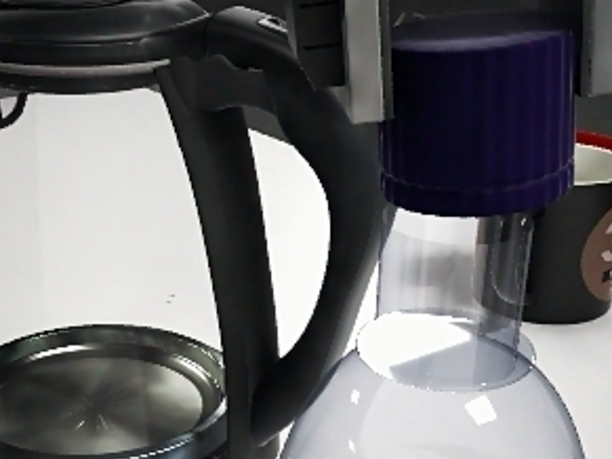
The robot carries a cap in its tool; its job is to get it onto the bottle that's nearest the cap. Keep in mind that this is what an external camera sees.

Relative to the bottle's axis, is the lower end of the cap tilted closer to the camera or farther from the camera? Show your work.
Lower end at (475, 186)
20 mm back along its center line: (473, 60)
If it were straight, that would be at (488, 59)
The difference has a component of 0.8 px closer to the camera
At about 1.36 px/mm, that's 0.8 / 1.36 = 0.6 mm
Its upper end leans asin(0.6 / 20) = 2° that way, so its lower end points farther from the camera
So: farther

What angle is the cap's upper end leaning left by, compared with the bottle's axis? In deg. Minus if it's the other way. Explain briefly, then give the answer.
Lower end at (475, 186)
20 mm back along its center line: (473, 60)
If it were straight, that would be at (488, 59)
The difference has a component of 14.4 px left
At about 6.81 px/mm, that's 14.4 / 6.81 = 2.1 mm
Its upper end leans asin(2.1 / 20) = 6° that way, so its lower end points right
So: 6

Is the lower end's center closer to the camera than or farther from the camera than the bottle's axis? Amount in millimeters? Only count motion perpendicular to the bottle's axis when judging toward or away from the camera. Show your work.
Lower end at (475, 186), bottle at (444, 343)
Gap along the axis ≈ 30.8 mm
Pushed straight on, it lands at (457, 358)
Its miss has a component of 14.1 px closer to the camera
Scale that way ≈ 2.53 px/mm
Offset = 14.1 / 2.53 = 5.6 mm
So: closer, 5.6 mm
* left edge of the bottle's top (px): (355, 334)
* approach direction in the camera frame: [0.02, 0.90, 0.43]
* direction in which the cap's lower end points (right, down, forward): [0.13, 0.89, 0.43]
